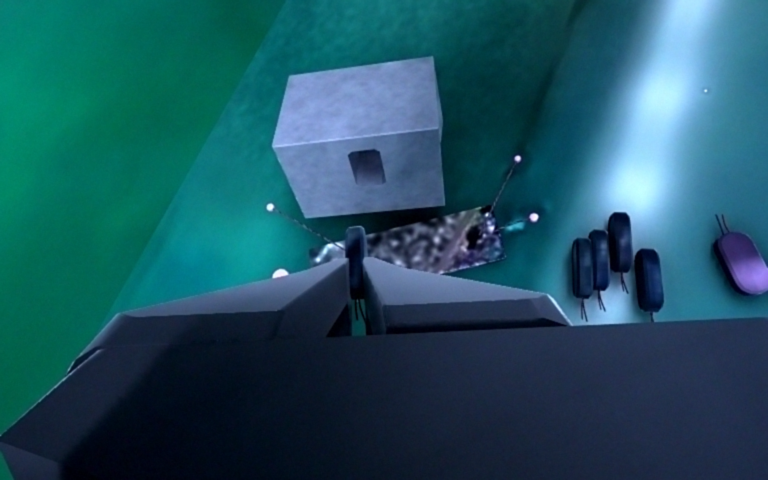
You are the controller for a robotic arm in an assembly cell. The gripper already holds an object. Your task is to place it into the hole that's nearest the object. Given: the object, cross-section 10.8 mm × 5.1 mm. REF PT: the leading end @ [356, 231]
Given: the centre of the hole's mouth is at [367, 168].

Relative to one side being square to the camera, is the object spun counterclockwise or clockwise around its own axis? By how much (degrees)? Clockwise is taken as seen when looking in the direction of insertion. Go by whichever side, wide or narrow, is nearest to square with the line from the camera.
Counterclockwise, 8°
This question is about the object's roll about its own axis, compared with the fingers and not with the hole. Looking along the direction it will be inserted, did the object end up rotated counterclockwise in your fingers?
Yes
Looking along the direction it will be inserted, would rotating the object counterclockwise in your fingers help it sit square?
No
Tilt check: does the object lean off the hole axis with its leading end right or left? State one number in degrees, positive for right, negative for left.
-4
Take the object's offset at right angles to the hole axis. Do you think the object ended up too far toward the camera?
Yes
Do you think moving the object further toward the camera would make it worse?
Yes
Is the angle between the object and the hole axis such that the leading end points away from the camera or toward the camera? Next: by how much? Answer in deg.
Toward, 1°
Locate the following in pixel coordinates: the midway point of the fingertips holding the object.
[357, 280]
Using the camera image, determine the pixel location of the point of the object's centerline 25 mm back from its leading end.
[357, 307]
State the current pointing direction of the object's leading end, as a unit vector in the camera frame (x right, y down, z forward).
[-0.05, -0.81, 0.59]
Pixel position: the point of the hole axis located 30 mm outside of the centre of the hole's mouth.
[363, 241]
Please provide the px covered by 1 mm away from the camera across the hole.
2.2
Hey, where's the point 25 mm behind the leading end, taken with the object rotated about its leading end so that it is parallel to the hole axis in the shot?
[351, 307]
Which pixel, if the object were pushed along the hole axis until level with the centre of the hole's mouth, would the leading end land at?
[361, 166]
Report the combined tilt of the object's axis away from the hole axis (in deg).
4°
